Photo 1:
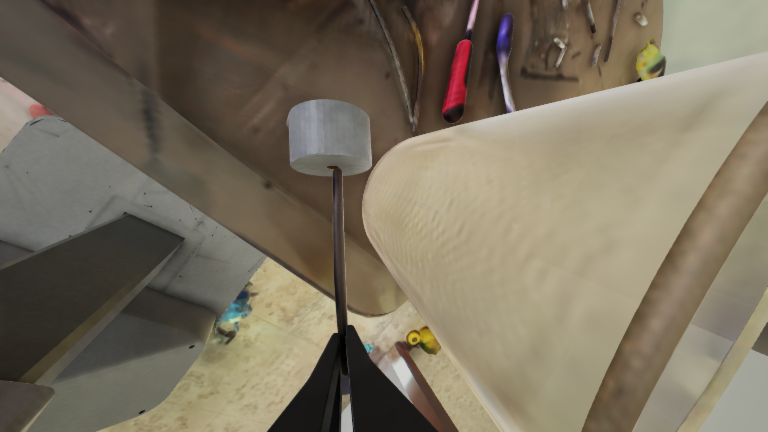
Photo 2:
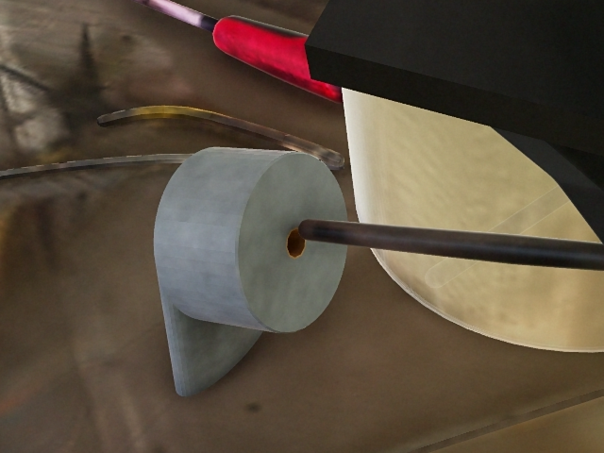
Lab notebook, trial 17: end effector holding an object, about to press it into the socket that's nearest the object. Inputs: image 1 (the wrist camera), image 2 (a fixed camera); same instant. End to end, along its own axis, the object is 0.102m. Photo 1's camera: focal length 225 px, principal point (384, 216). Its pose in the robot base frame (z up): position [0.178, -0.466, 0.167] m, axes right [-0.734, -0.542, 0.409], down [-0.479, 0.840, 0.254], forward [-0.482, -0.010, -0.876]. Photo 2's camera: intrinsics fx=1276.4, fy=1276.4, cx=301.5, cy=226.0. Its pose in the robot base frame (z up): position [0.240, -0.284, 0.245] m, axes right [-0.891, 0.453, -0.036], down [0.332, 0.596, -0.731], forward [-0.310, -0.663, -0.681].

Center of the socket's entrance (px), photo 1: (332, 167)
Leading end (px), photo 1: (337, 168)
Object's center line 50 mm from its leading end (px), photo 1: (341, 266)
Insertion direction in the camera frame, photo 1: [-0.05, -1.00, 0.06]
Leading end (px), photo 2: (300, 228)
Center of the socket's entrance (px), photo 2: (296, 243)
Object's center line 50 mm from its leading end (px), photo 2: (494, 246)
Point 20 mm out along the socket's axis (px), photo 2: (369, 251)
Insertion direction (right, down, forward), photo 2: [-0.79, -0.08, 0.60]
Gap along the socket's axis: 1.0 mm
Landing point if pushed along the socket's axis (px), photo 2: (296, 228)
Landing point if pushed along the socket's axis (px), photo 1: (337, 166)
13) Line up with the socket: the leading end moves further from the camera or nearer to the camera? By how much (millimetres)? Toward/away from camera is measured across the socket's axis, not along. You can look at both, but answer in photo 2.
Further, 0.4 mm
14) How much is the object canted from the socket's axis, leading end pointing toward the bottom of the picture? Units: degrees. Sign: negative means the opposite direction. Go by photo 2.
1
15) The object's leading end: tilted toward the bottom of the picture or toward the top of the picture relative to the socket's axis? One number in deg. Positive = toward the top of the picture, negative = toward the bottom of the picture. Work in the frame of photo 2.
-1
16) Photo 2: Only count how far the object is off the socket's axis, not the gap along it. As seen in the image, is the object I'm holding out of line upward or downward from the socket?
upward
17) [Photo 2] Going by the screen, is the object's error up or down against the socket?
The error is up on the screen.
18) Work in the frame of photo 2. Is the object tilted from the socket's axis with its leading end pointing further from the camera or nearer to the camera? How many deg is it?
Further, 1 degree
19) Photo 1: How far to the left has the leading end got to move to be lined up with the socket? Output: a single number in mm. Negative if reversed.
2.4
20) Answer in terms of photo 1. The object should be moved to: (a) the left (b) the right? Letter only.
a
